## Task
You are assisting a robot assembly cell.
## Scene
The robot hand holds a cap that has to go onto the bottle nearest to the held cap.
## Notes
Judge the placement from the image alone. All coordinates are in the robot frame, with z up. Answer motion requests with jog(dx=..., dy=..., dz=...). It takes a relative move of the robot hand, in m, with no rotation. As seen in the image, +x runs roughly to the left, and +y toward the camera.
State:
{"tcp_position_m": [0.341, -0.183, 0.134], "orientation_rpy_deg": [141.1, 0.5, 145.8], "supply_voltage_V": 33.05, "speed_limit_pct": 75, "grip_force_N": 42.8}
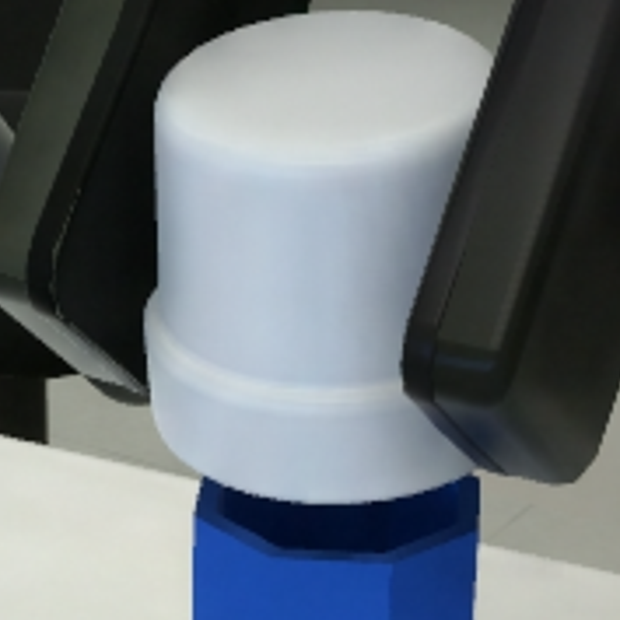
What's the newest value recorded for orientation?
[141.1, 0.5, 145.8]
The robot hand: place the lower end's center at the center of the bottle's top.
jog(dx=0.000, dy=0.000, dz=-0.007)
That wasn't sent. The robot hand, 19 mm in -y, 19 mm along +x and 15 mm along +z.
jog(dx=0.019, dy=-0.019, dz=0.015)
